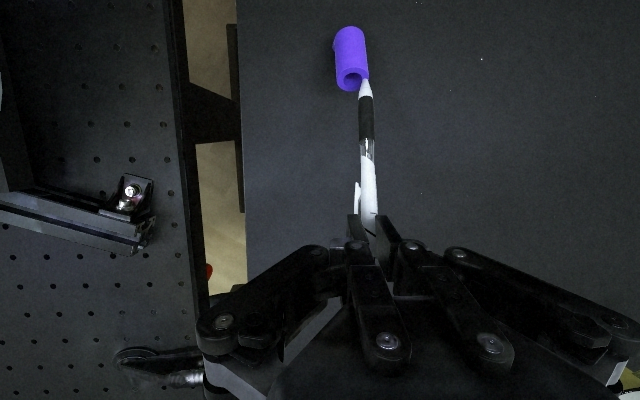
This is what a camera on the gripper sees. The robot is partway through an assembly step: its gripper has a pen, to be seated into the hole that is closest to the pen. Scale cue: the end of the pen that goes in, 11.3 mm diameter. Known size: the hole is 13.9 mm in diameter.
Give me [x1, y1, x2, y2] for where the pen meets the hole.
[330, 30, 430, 130]
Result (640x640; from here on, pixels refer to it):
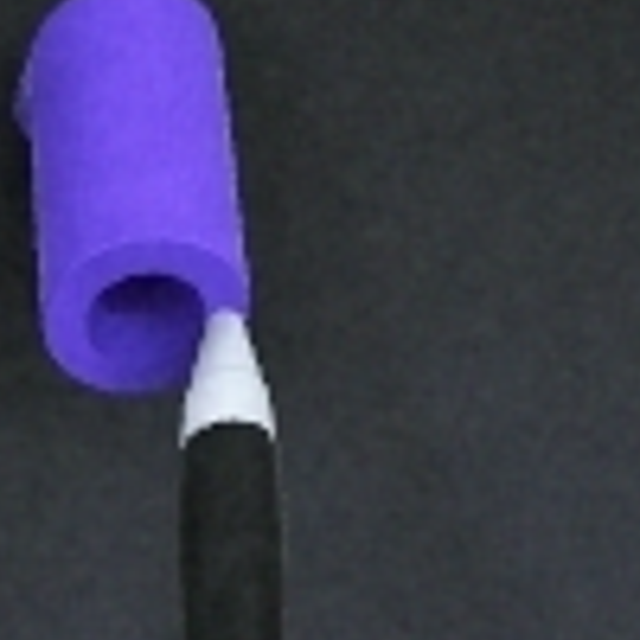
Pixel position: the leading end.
(224,321)
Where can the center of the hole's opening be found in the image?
(145,319)
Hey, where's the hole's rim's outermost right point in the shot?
(206,309)
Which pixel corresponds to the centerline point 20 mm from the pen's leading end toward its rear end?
(228,461)
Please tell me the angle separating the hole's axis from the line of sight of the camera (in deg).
46
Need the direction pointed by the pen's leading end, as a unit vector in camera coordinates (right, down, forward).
[0.03, -0.93, 0.35]
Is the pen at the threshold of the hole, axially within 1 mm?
yes
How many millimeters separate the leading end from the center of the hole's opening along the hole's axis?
0 mm
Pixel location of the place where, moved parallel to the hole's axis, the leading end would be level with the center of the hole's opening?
(224,319)
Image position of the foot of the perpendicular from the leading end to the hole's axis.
(145,321)
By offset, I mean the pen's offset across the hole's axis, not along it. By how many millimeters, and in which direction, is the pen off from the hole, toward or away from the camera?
2 mm away from the camera
